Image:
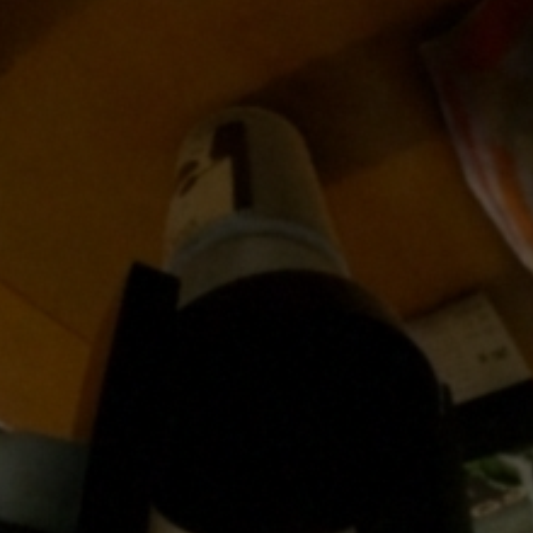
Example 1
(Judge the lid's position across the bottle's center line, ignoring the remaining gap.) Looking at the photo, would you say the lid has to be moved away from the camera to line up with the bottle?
Yes
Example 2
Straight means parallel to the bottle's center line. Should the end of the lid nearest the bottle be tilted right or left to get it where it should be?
right
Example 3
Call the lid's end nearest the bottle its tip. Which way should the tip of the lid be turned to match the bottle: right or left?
Right
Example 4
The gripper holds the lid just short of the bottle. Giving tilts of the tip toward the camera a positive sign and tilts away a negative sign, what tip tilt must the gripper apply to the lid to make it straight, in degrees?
+9°
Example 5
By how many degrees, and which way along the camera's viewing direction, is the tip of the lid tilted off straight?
9° away from the camera
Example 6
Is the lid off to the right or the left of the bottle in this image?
The right
